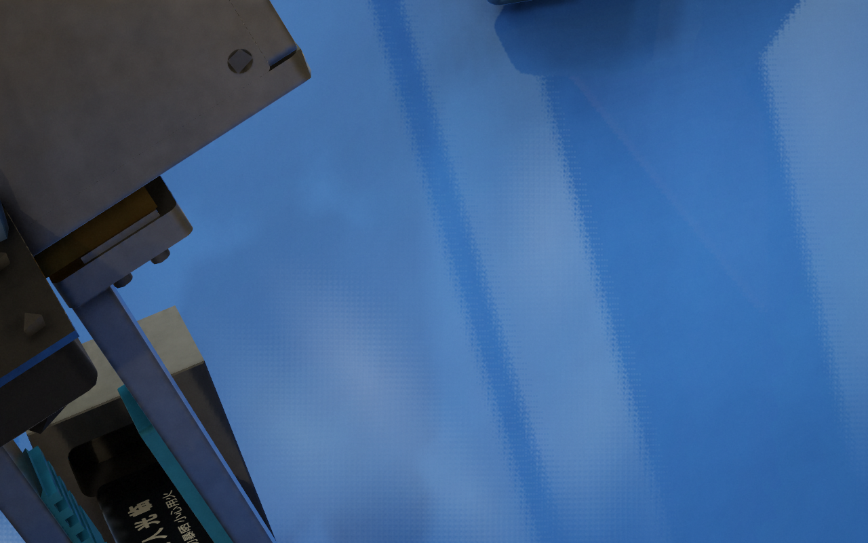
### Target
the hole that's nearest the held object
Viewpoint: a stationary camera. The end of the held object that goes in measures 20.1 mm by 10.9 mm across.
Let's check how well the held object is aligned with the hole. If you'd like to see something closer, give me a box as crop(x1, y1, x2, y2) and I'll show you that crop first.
crop(0, 293, 250, 543)
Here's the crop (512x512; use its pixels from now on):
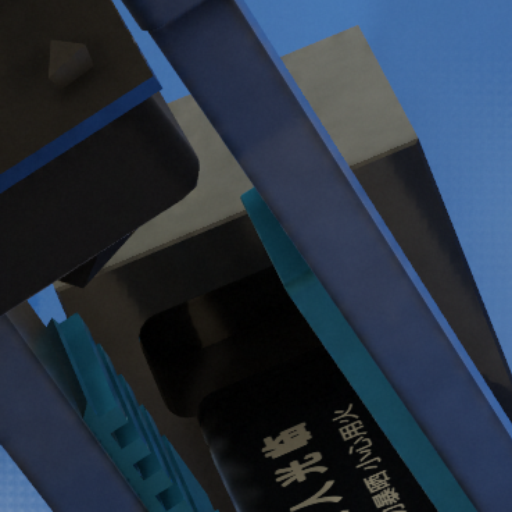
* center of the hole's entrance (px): (249, 334)
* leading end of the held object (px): (295, 399)
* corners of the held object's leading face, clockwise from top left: (187, 397), (371, 318), (403, 400), (220, 480)
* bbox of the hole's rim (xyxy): [131, 243, 366, 425]
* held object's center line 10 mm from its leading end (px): (321, 450)
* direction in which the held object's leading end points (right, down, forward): [-0.33, -0.45, 0.83]
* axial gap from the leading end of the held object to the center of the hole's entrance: 3 mm
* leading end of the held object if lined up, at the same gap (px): (254, 345)
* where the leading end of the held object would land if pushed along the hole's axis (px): (291, 388)

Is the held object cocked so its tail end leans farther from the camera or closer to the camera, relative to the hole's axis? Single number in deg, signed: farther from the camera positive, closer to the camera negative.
+12

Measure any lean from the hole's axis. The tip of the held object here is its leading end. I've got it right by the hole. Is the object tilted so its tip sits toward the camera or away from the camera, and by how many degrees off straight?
Tip toward the camera, 12°

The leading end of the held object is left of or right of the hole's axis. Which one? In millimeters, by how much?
2 mm right

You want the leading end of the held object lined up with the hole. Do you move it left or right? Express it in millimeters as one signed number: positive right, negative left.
-2

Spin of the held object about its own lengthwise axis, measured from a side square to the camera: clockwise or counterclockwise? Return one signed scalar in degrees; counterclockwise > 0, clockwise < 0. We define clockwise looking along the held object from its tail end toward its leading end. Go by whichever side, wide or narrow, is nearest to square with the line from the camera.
-4

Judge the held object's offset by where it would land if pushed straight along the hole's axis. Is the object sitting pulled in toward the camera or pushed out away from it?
Pushed out away from the camera, 7 mm.

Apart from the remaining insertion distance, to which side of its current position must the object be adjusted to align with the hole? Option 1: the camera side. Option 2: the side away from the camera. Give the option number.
1

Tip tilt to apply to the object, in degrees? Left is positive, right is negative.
-2°
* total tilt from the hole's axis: 12°
